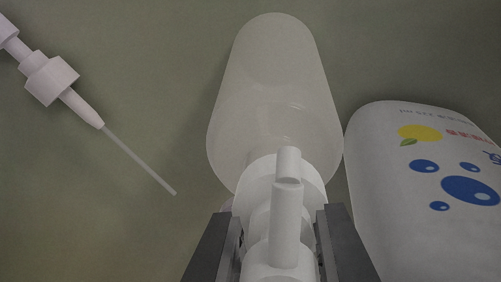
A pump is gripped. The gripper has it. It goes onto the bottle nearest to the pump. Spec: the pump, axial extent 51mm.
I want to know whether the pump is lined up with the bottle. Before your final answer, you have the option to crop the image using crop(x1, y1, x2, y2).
crop(200, 22, 460, 282)
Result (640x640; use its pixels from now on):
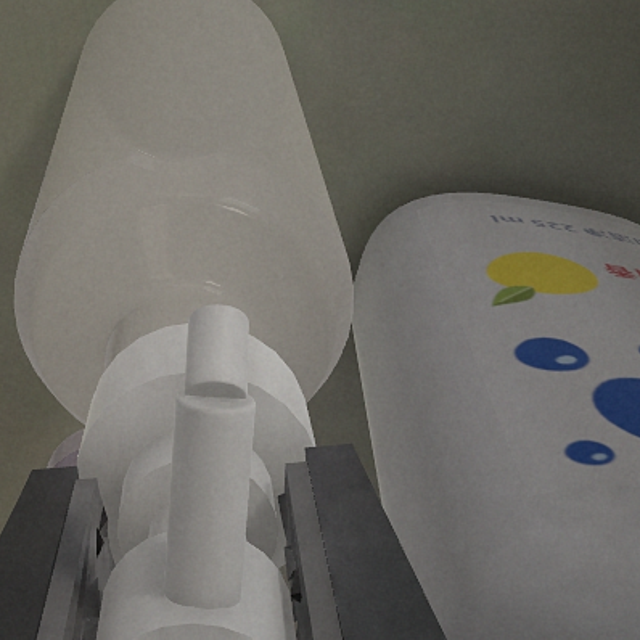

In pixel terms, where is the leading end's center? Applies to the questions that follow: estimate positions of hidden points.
(197, 424)

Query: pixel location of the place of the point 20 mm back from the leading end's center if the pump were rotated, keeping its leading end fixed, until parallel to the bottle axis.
(200, 541)

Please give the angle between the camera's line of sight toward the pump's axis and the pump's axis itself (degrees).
22

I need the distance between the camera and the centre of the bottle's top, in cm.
13.5 cm

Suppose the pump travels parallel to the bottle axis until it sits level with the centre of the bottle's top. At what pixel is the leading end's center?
(196, 368)

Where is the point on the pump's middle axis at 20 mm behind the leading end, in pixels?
(198, 502)

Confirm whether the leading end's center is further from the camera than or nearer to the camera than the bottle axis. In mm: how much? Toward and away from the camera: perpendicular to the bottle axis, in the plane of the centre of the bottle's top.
1.7 mm further

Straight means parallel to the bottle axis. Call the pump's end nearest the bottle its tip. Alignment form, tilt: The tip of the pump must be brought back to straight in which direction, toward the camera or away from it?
The tip must be brought back 13° toward the camera.

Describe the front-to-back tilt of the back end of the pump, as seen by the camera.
Leaning toward the camera

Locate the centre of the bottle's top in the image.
(182, 357)

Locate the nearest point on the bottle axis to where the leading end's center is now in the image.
(182, 412)

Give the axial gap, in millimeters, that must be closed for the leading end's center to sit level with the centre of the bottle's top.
12.1 mm

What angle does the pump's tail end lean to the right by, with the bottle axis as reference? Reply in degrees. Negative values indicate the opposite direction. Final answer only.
0

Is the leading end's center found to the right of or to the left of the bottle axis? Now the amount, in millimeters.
1.7 mm right

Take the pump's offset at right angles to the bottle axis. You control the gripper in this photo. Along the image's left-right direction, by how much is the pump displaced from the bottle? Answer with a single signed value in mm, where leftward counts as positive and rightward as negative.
-1.7 mm

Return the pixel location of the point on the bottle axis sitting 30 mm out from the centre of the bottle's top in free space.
(182, 513)

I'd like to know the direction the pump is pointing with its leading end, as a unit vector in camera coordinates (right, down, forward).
[0.06, -0.26, 0.96]
